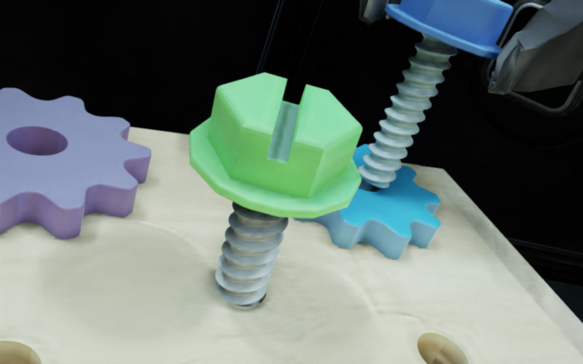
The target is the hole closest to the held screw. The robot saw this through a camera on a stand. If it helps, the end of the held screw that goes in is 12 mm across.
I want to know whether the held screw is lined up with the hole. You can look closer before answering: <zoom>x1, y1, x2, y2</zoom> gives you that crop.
<zoom>300, 50, 510, 260</zoom>
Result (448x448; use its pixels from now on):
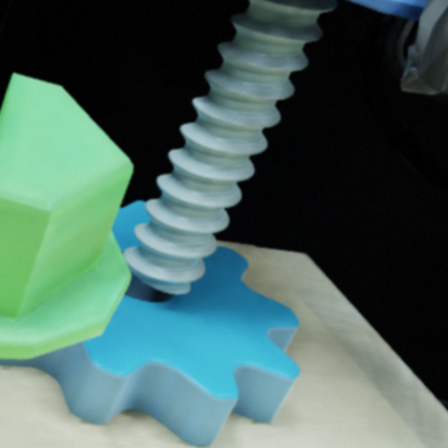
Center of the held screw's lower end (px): (153, 276)
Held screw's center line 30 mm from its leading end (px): (243, 86)
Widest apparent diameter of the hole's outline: 92 px
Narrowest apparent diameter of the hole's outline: 41 px
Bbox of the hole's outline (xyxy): [90, 248, 175, 301]
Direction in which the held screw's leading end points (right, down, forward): [-0.33, 0.84, 0.43]
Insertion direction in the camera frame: [-0.31, 0.81, 0.49]
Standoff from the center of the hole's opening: 2 mm
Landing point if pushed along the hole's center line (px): (149, 285)
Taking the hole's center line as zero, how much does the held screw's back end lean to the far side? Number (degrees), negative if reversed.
+4
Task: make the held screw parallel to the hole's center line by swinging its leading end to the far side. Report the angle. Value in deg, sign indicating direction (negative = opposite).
+4
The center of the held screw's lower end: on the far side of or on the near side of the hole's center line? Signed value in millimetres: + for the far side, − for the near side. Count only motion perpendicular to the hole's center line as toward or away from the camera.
-1
